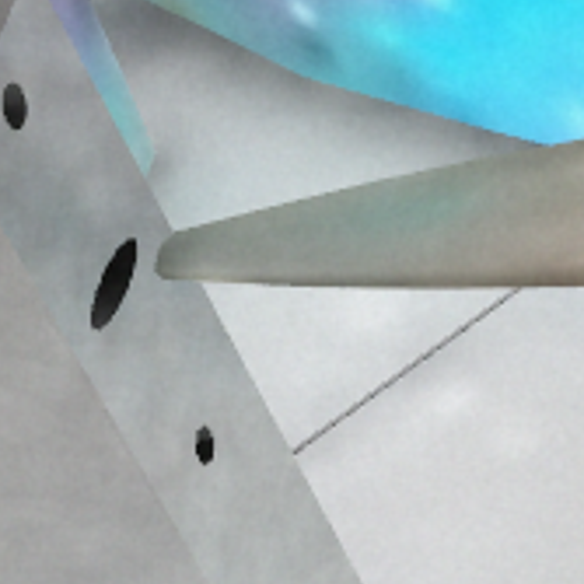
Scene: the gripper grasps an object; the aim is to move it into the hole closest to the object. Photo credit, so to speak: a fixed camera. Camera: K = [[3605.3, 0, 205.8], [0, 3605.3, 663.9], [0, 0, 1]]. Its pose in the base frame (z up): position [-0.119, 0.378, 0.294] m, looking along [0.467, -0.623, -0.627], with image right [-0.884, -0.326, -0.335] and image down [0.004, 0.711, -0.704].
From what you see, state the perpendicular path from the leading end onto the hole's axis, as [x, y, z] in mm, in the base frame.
[0.0, 1.6, -1.8]

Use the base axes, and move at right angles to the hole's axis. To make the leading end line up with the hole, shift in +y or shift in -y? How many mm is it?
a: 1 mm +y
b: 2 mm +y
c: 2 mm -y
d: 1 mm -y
b

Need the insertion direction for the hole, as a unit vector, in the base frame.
[1.00, 0.00, 0.00]

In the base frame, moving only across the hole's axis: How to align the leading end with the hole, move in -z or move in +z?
-z

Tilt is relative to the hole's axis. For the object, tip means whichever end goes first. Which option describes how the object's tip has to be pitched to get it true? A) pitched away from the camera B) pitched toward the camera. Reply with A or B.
A

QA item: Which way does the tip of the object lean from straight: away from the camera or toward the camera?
The tip leans 6° toward the camera.

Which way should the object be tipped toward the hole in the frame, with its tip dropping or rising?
rising

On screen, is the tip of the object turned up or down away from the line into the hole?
down
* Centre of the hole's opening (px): (114, 284)
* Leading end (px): (160, 256)
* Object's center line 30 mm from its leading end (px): (450, 226)
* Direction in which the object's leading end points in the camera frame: [-0.92, 0.05, 0.38]
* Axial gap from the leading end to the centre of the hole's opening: 5 mm
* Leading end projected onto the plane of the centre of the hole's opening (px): (113, 259)
